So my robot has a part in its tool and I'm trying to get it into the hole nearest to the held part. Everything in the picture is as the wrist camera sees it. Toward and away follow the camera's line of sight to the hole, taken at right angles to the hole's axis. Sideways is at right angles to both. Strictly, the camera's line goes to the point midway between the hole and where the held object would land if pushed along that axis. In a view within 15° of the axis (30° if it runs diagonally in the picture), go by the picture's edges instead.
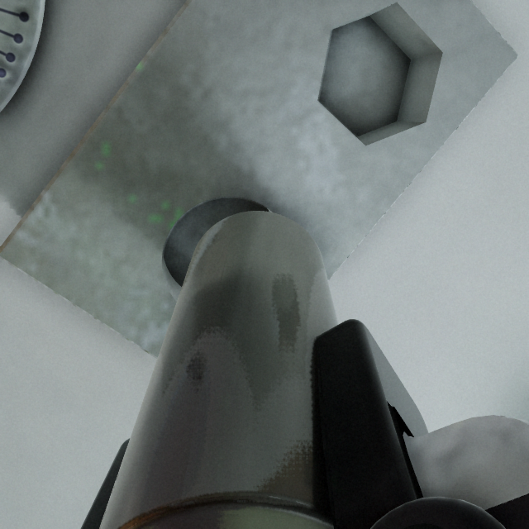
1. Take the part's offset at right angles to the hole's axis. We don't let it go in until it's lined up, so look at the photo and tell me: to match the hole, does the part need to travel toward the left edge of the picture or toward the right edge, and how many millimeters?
Toward the left edge, 5.0 mm

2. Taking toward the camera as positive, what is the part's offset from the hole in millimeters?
-3.4 mm

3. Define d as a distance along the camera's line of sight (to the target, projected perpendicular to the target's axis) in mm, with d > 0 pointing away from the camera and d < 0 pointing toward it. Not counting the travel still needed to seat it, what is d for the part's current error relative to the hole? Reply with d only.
3.4

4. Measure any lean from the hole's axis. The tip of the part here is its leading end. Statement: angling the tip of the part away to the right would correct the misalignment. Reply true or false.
false

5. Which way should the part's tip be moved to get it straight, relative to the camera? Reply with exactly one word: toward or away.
away
